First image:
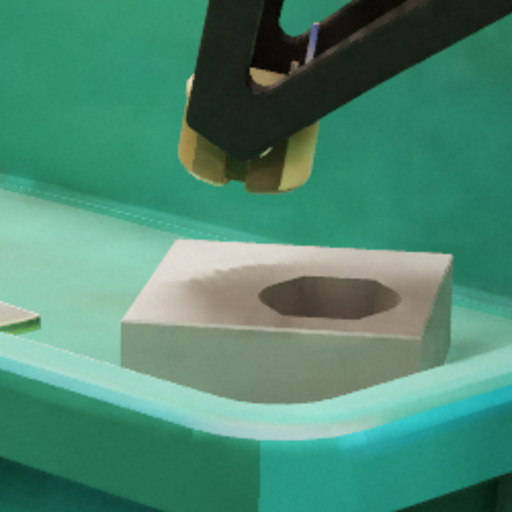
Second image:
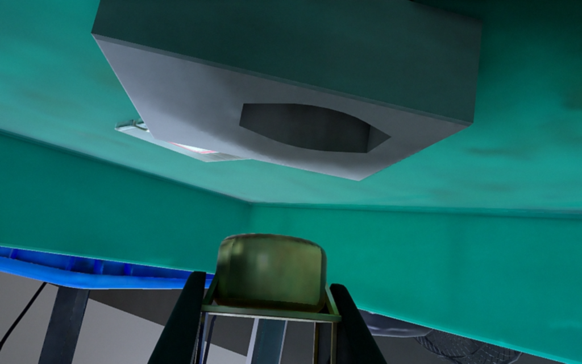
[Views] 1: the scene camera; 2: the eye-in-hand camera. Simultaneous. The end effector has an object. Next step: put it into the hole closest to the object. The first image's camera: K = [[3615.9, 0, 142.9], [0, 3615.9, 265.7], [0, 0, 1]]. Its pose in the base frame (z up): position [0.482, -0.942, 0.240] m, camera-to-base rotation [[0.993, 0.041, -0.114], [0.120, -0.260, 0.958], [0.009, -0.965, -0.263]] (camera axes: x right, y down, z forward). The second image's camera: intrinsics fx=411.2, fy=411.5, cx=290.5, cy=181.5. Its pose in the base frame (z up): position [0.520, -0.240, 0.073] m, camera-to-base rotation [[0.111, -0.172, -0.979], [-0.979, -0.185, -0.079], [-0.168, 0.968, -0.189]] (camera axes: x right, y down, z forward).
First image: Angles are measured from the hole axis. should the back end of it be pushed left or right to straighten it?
left
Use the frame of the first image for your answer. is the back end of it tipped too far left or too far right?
right
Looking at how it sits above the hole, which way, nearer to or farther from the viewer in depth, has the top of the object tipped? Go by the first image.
Toward the viewer
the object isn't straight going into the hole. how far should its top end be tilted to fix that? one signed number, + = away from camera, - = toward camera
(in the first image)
+5°
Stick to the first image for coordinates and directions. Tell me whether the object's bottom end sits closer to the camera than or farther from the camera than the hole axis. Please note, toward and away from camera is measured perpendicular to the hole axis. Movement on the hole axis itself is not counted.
Farther
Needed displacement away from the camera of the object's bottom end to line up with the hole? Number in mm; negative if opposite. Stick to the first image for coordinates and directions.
-4.1
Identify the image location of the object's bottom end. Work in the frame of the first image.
(242, 174)
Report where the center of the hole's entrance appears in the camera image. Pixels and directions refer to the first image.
(329, 297)
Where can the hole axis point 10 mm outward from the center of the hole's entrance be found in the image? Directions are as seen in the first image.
(330, 248)
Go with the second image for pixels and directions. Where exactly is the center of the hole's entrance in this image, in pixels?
(310, 130)
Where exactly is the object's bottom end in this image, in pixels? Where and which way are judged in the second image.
(273, 242)
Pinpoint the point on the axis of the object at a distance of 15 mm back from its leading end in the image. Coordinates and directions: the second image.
(267, 306)
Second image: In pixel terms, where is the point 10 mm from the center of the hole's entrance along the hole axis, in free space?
(303, 176)
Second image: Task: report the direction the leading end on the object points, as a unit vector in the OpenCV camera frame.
[0.07, -0.94, 0.33]
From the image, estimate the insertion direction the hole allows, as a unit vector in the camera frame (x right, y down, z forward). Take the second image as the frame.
[0.17, -0.97, 0.19]
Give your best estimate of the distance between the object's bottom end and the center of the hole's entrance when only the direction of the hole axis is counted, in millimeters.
23.7
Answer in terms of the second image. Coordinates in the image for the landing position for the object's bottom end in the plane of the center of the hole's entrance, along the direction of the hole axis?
(289, 149)
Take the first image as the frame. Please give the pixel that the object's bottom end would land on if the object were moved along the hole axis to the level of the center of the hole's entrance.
(240, 290)
